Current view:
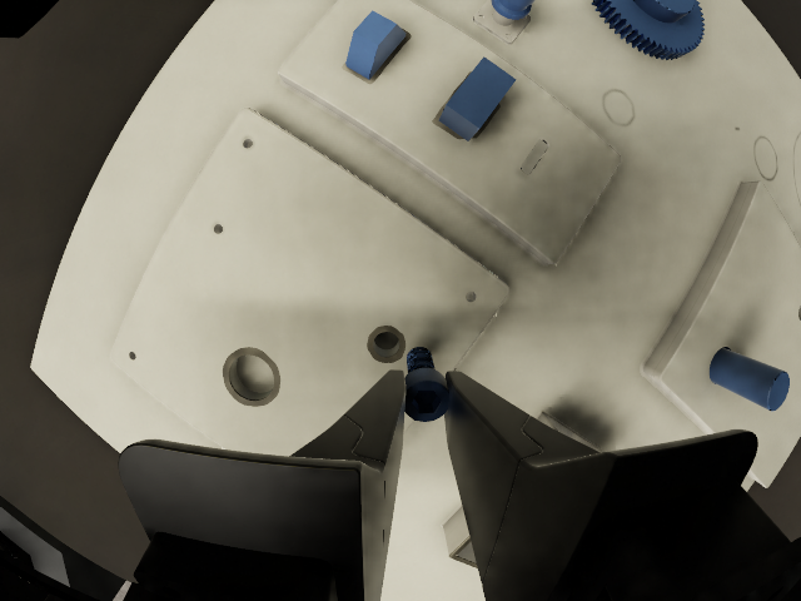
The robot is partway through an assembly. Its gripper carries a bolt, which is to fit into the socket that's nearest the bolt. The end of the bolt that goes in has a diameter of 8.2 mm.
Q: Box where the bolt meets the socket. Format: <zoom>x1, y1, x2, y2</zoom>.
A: <zoom>350, 310, 480, 440</zoom>
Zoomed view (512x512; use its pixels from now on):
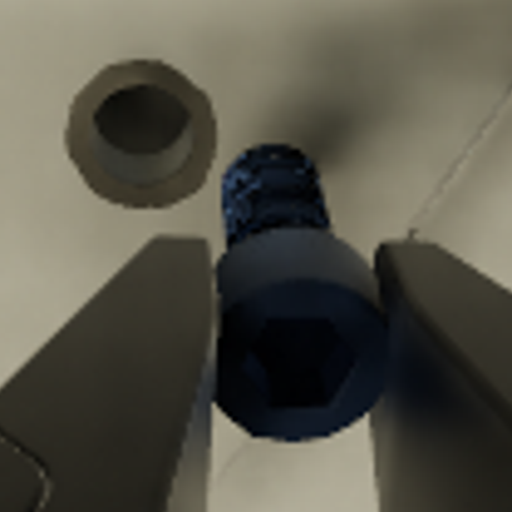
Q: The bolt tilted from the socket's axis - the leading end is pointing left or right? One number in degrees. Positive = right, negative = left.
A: +2
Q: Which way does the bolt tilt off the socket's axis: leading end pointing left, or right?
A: Right
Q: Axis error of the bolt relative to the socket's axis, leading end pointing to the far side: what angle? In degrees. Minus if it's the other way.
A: -8
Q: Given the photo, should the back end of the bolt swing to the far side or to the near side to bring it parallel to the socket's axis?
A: Near side
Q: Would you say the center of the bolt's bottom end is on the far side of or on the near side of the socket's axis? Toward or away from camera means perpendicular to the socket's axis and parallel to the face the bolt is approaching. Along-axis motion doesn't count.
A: Far side
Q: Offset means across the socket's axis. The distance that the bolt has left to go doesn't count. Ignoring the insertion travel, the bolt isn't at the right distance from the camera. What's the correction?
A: Bring it closer to the camera.
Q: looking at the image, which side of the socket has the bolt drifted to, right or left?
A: right
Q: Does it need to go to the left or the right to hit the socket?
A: left
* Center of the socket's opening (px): [142, 136]
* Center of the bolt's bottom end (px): [270, 186]
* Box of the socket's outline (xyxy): [89, 85, 194, 186]
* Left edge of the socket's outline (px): [89, 144]
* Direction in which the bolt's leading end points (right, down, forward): [-0.03, -0.28, 0.96]
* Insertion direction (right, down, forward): [-0.04, -0.15, 0.99]
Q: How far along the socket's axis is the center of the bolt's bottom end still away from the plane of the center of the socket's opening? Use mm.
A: Hard to tell from nearly end-on: about 0 to 13 mm. A side view would settle it.
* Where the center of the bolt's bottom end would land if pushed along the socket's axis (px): [266, 173]
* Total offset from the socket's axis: 11.0 mm
